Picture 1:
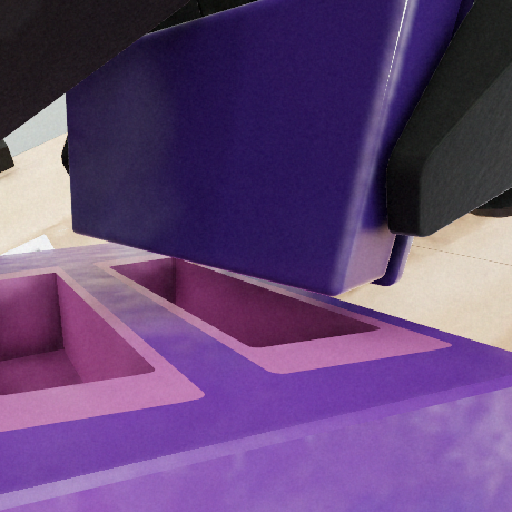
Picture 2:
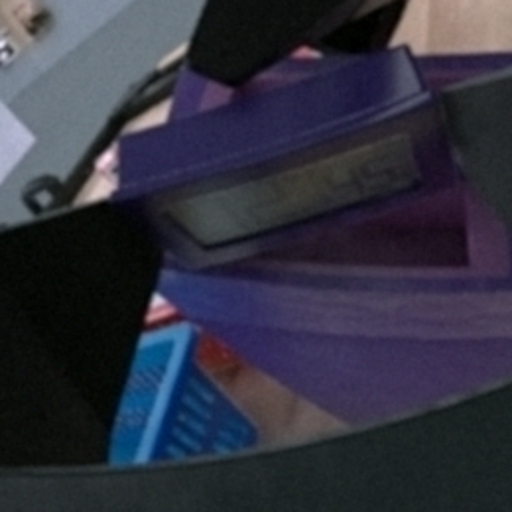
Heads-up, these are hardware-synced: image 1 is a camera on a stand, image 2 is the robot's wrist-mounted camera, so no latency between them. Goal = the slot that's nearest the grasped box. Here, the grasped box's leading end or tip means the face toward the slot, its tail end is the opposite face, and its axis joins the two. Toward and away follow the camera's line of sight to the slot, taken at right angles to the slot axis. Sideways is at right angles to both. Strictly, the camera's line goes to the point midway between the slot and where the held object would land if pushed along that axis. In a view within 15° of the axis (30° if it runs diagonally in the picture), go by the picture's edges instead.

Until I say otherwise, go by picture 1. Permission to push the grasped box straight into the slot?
Not yet. Tilt the grasped box's tail end 3° to the left and 3° away from the viewer, pivoting on its leading end. Roll it 20° clockwise, as seen from its tail end. Move the grasped box 1.0 mm to the right and 2.9 mm away from the viewer. Then guide it straight in.
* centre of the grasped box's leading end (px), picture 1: [195, 255]
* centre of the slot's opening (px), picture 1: [200, 287]
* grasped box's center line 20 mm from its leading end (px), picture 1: [206, 123]
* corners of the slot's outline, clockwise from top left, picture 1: [106, 265], [174, 257], [383, 328], [258, 352]
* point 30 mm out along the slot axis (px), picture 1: [205, 98]
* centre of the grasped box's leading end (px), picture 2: [313, 203]
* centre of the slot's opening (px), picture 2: [327, 225]
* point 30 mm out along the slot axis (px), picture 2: [296, 156]
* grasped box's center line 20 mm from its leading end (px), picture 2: [283, 158]
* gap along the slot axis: 6.2 mm
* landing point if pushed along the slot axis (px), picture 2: [319, 216]
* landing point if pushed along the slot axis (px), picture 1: [195, 291]

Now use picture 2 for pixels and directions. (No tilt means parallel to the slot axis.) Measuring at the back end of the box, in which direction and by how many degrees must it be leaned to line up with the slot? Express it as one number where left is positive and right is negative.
-4°

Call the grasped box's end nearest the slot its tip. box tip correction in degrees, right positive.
-4
